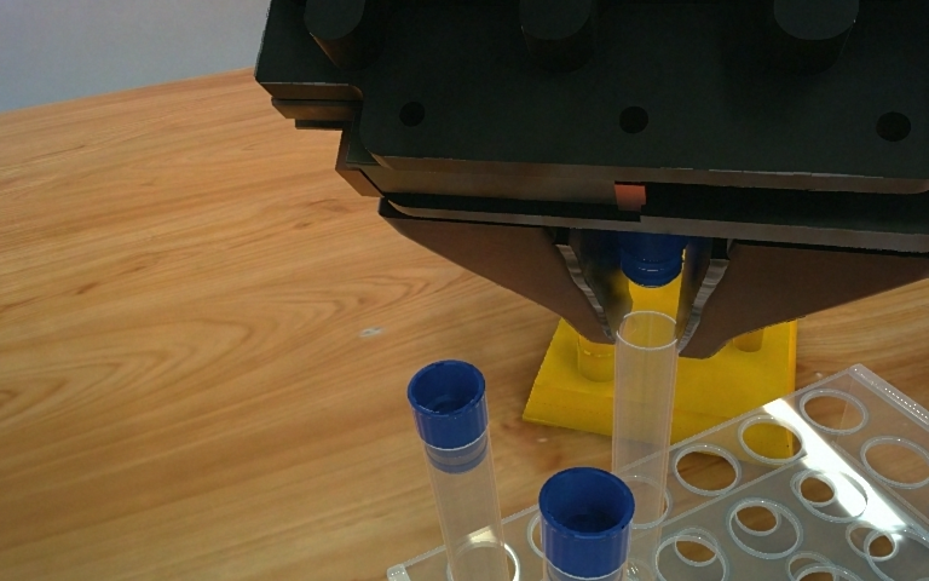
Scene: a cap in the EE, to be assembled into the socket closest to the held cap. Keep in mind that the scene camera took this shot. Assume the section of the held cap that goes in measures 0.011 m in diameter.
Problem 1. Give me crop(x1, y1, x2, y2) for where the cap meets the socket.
crop(560, 190, 750, 380)
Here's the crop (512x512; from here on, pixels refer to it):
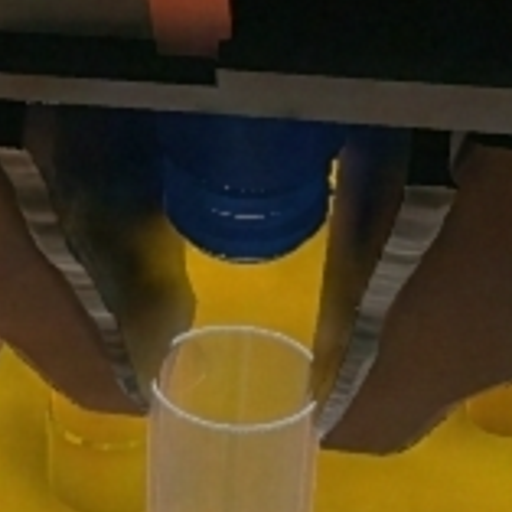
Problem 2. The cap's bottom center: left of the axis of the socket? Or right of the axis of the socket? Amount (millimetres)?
Right, 0.1 mm
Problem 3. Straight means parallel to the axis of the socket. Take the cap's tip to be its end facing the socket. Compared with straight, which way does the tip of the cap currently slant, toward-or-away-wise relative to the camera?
Away from the camera
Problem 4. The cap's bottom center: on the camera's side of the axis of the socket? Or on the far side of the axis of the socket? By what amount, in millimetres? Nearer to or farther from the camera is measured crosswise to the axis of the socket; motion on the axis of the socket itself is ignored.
Far side, 3.1 mm
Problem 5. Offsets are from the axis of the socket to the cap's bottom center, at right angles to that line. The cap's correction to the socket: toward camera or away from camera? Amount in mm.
Toward camera, 3.1 mm.
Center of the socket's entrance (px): x=236, y=376
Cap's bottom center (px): x=245, y=215
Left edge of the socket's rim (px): x=153, y=371
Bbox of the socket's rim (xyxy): [153, 328, 319, 428]
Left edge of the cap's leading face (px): x=163, y=212
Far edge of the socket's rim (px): x=238, y=328
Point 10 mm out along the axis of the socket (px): x=242, y=260
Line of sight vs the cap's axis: 44.8°
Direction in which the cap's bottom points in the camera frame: [0.14, 0.69, 0.71]
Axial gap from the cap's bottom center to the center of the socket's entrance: 11.6 mm
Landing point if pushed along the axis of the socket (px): x=238, y=350
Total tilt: 11.6°
